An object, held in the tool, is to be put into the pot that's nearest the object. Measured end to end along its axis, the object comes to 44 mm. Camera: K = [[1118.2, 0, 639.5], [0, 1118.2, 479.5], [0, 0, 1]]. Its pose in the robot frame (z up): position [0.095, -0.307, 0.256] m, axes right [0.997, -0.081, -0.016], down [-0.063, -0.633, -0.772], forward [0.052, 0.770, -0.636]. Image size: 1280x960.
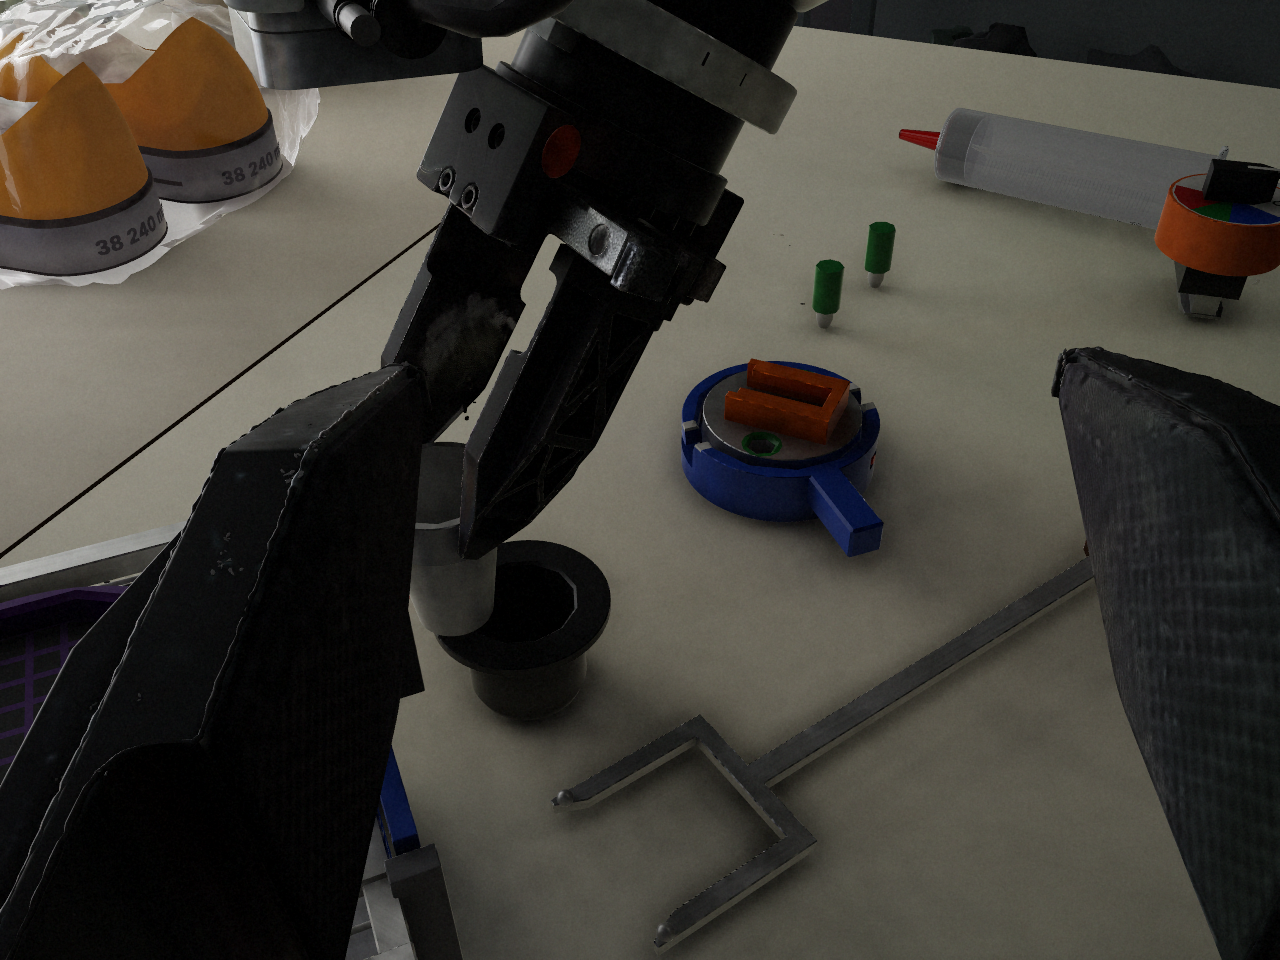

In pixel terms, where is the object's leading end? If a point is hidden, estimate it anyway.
[456, 608]
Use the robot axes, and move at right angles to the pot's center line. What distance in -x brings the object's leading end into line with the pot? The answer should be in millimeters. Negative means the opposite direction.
-16.6
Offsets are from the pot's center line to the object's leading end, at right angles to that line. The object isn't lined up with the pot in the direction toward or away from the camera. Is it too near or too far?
Too near
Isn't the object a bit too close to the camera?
Yes
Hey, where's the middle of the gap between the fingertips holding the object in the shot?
[440, 516]
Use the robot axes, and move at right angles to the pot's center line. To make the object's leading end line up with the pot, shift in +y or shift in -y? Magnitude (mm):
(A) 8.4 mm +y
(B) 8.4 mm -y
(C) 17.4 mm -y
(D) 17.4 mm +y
A
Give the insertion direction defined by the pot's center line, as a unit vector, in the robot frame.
[0.00, 0.00, -1.00]
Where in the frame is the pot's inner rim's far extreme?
[514, 563]
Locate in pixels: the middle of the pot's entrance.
[520, 600]
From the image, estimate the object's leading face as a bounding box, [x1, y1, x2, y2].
[417, 581, 494, 637]
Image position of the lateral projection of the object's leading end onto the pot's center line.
[518, 582]
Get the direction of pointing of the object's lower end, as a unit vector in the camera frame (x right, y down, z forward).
[0.00, 0.76, 0.65]
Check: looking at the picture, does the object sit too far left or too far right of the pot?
Too far left
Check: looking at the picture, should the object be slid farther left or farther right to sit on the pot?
Farther right
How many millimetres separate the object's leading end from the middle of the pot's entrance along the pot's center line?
7.0 mm
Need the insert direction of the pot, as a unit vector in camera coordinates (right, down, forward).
[0.02, 0.77, 0.64]
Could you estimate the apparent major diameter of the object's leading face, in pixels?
78 px
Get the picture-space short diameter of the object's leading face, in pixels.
55 px
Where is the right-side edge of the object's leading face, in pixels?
[494, 602]
